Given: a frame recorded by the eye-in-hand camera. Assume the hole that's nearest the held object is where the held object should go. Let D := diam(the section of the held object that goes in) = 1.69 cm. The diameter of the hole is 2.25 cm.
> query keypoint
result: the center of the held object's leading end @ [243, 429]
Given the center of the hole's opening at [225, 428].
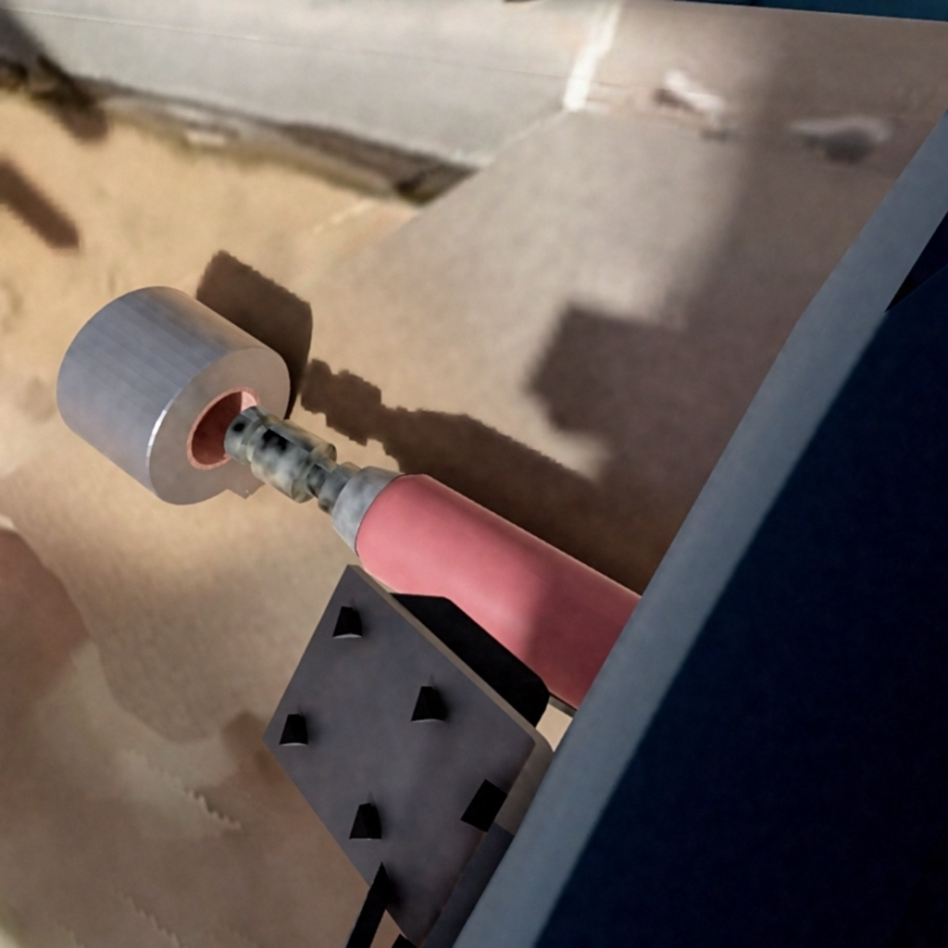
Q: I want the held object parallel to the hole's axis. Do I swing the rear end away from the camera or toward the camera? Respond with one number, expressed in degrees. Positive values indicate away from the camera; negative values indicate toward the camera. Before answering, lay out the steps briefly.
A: Leading end at [243, 429]
50 mm back along its center line: [398, 524]
If it were straight, that would be at [393, 535]
The difference has a component of 2.2 px toward the camera
At about 1.32 px/mm, that's 2.2 / 1.32 = 1.7 mm
Its rear end leans asin(1.7 / 50) = 2° that way, so its leading end points away from the camera
So: 2
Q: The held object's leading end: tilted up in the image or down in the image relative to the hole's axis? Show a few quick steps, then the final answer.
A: Leading end at [243, 429]
50 mm back along its center line: [398, 524]
If it were straight, that would be at [393, 535]
The difference has a component of 12.0 px up in the image
At about 4.21 px/mm, that's 12.0 / 4.21 = 2.9 mm
Its rear end leans asin(2.9 / 50) = 3° that way, so its leading end points down in the image
So: Down
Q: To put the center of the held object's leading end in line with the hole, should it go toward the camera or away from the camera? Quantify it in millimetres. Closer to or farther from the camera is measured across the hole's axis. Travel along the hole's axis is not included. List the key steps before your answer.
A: Leading end at [243, 429], hole at [225, 428]
Gap along the axis ≈ 7.2 mm
Pushed straight in, it lands at [223, 415]
Its miss has a component of 9.4 px toward the camera
Scale that way ≈ 2.18 px/mm
Offset = 9.4 / 2.18 = 4.3 mm
So: 4.3 mm away
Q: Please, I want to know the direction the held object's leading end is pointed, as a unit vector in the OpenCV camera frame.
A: [-0.83, -0.47, 0.30]
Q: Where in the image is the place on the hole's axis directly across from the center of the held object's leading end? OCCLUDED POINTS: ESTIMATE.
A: [244, 442]
